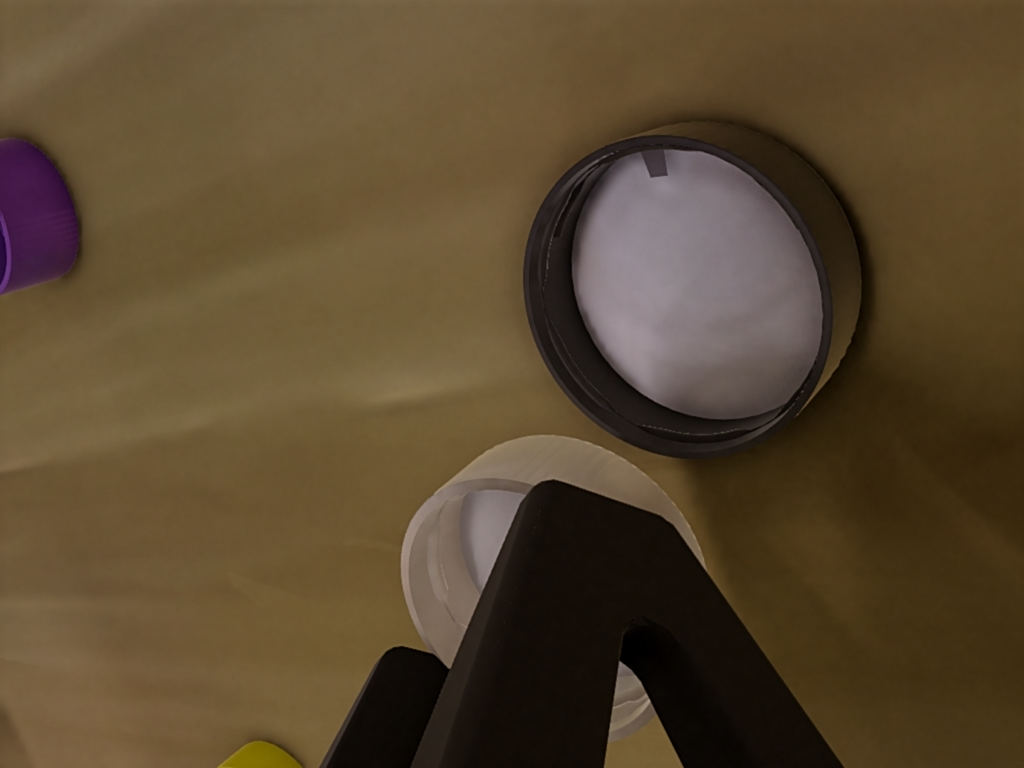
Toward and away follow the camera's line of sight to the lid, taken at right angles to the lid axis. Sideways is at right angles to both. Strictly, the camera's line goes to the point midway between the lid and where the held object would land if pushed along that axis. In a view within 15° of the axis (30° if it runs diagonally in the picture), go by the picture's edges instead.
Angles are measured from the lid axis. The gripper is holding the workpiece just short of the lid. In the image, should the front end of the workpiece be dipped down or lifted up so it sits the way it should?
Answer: down
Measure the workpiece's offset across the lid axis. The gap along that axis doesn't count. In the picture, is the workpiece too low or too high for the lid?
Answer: It's too low in the picture.
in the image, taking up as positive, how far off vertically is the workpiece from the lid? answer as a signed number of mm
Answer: -16.6 mm
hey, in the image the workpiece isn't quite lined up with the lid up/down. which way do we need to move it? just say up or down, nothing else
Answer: up
